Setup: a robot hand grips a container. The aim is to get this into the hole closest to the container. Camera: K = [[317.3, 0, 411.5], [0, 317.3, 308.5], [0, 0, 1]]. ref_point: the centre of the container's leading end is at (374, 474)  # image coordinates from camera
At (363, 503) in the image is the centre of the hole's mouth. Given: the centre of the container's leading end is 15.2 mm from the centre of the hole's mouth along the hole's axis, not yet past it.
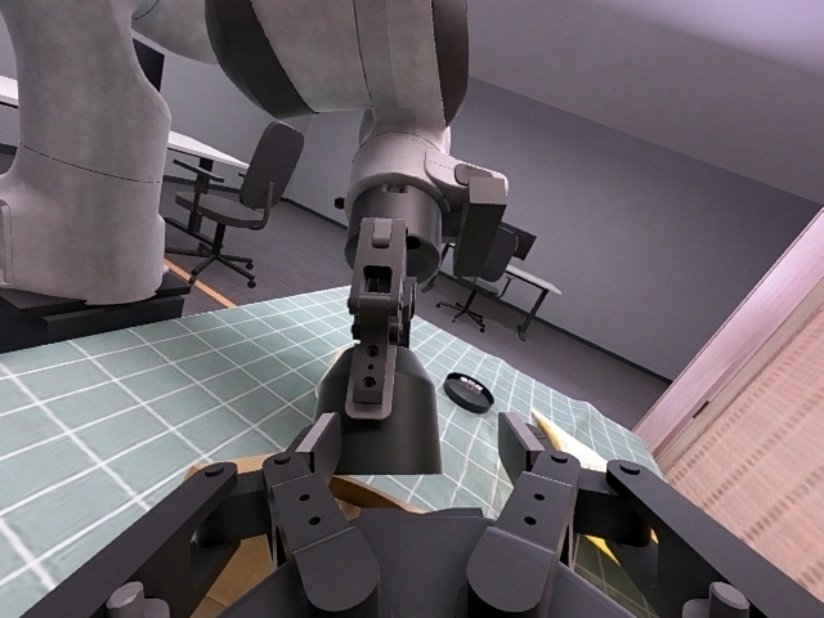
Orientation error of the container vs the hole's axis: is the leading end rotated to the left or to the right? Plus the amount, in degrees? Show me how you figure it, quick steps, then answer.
Leading end at (374, 474)
20 mm back along its center line: (376, 436)
If it were straight, that would be at (388, 438)
The difference has a component of 12.5 px to the left
At about 1.71 px/mm, that's 12.5 / 1.71 = 7.3 mm
Its back end leans asin(7.3 / 20) = 21° that way, so its leading end points to the right
Answer: Right, 21 degrees
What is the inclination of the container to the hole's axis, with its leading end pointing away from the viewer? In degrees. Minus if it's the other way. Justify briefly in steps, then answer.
If it were straight, the container would be seen about 82° from end-on
It's seen about 89° from end-on
Its back end leans 89 - 82 = 7° away from the viewer, so its leading end points toward the viewer
Answer: -7
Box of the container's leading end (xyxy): [302, 473, 442, 475]
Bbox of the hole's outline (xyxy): [296, 472, 430, 542]
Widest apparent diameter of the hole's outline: 147 px
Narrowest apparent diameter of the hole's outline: 37 px
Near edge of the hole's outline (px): (355, 524)
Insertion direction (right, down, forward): [-0.37, 0.87, -0.33]
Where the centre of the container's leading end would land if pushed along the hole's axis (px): (362, 503)
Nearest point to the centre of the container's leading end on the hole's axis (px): (375, 474)
